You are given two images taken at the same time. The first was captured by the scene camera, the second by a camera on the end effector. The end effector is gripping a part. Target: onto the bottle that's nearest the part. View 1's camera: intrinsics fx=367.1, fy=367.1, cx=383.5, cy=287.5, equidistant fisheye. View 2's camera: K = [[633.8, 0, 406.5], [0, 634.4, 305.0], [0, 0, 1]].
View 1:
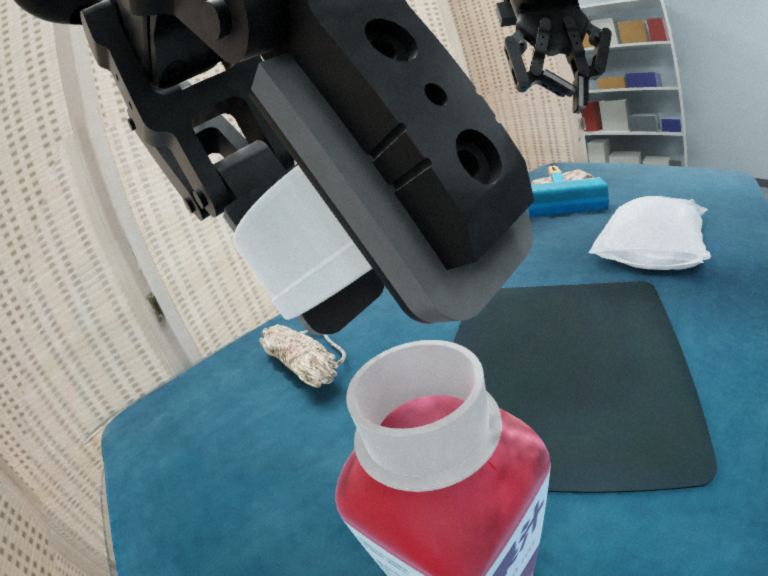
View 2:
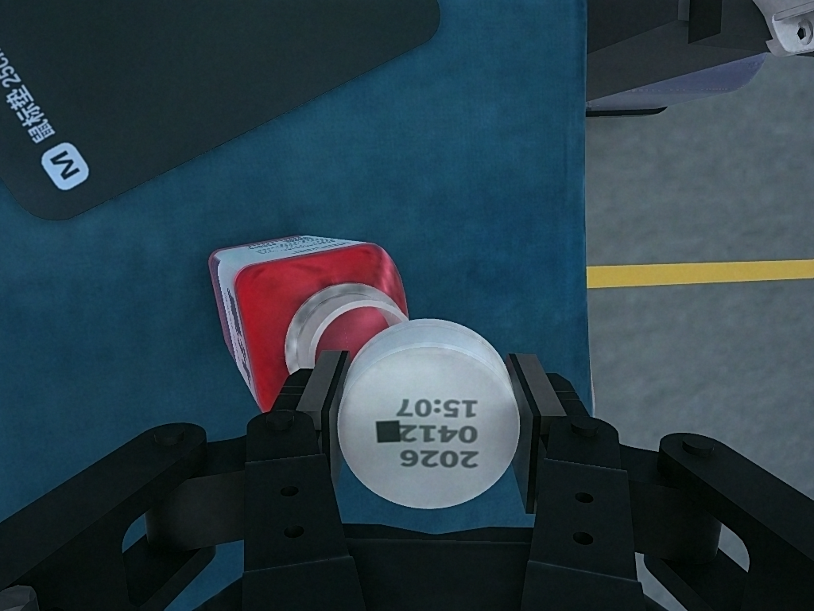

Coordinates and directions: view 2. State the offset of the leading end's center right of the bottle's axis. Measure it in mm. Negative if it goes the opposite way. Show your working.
Leading end at (427, 398), bottle at (365, 358)
Gap along the axis ≈ 35.5 mm
Pushed straight on, it lands at (379, 366)
Its miss has a component of 13.9 px right
Scale that way ≈ 3.3 px/mm
Offset = 13.9 / 3.3 = 4.2 mm
Final answer: 4.2
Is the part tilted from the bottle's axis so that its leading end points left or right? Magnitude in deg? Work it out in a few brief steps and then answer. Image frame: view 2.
Leading end at (427, 398)
10 mm back along its center line: (428, 417)
If it were straight, that would be at (444, 409)
The difference has a component of 15.4 px left
At about 4.11 px/mm, that's 15.4 / 4.11 = 3.7 mm
Its tail end leans asin(3.7 / 10) = 22° that way, so its leading end points right
Final answer: right, 22 degrees
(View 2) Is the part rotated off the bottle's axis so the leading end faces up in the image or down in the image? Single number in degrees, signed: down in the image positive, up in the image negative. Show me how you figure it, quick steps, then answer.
Leading end at (427, 398)
10 mm back along its center line: (428, 417)
If it were straight, that would be at (444, 409)
The difference has a component of 6.6 px down in the image
At about 4.32 px/mm, that's 6.6 / 4.32 = 1.5 mm
Its tail end leans asin(1.5 / 10) = 9° that way, so its leading end points up in the image
Final answer: -9
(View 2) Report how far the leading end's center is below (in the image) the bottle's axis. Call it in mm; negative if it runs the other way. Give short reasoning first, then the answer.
Leading end at (427, 398), bottle at (365, 358)
Gap along the axis ≈ 35.5 mm
Pushed straight on, it lands at (379, 366)
Its miss has a component of 9.6 px down in the image
Scale that way ≈ 3.38 px/mm
Offset = 9.6 / 3.38 = 2.8 mm
Final answer: 2.8
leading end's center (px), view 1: (375, 252)
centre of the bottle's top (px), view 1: (413, 381)
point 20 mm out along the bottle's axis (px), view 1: (393, 311)
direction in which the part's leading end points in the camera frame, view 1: [0.58, 0.80, 0.17]
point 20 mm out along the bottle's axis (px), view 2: (389, 373)
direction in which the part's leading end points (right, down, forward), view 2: [0.02, -0.28, 0.96]
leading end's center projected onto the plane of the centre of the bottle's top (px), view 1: (416, 394)
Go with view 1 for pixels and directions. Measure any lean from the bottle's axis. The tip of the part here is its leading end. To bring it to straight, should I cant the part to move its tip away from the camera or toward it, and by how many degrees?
Tip away from the camera, 14°
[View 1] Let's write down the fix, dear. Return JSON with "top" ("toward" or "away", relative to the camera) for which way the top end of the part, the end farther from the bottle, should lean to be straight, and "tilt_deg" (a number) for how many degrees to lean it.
{"top": "toward", "tilt_deg": 14}
